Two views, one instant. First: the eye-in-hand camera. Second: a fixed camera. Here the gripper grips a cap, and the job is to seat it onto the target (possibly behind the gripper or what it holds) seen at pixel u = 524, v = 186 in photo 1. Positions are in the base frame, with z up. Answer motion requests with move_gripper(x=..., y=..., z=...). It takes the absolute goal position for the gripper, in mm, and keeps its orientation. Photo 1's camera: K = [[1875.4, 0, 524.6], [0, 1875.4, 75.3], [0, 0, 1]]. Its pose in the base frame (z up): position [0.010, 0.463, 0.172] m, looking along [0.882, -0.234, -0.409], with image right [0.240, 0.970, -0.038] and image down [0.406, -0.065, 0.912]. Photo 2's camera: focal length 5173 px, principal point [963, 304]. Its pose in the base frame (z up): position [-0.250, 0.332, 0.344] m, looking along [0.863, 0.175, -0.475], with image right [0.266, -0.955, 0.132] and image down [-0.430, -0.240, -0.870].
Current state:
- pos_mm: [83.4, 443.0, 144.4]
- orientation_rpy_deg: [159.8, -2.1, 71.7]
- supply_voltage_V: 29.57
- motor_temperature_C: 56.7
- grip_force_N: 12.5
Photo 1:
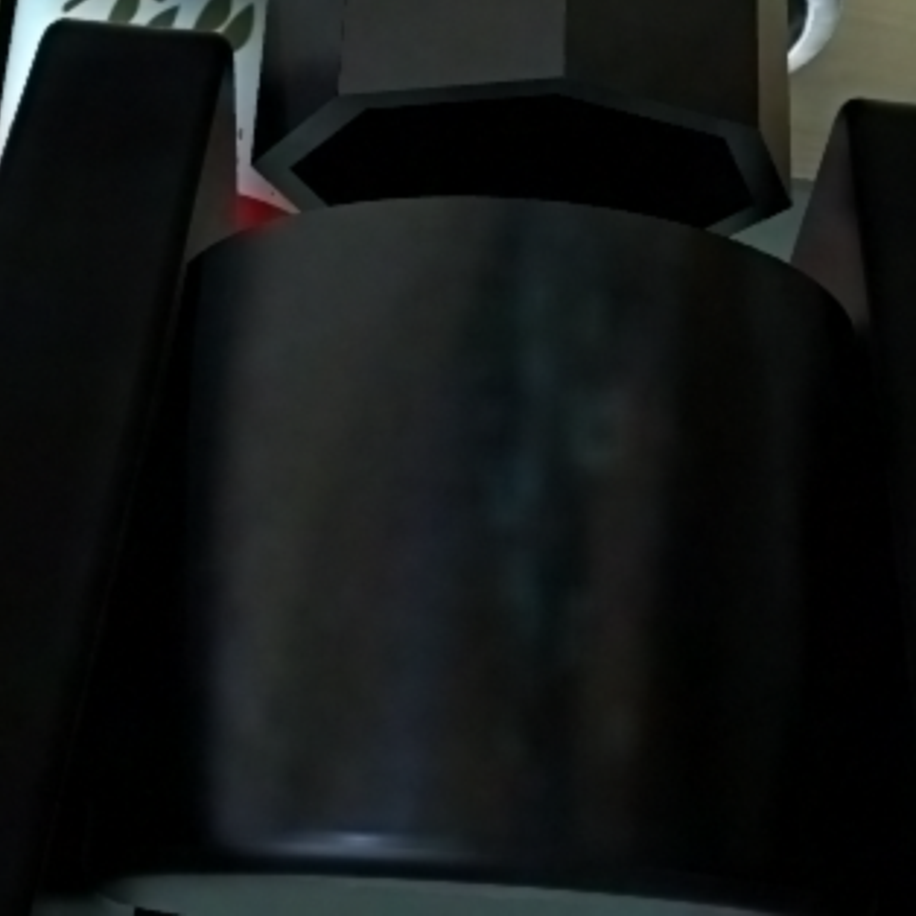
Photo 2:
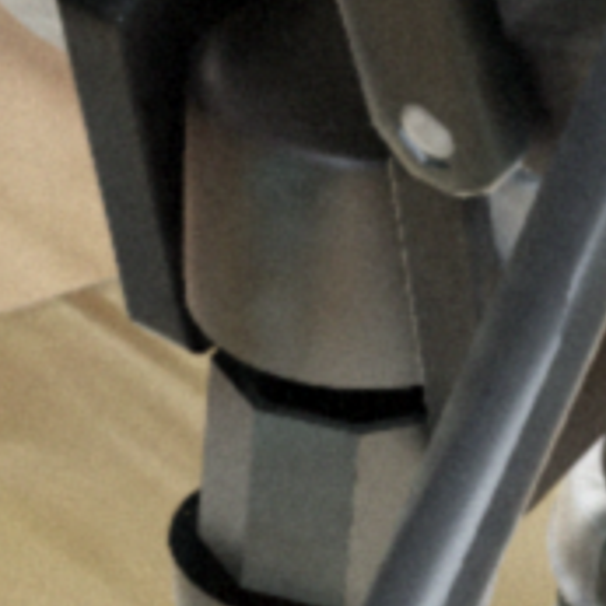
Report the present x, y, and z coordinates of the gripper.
[83.4, 443.0, 144.4]
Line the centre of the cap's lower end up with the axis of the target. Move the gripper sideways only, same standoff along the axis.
move_gripper(x=84.0, y=443.1, z=144.4)
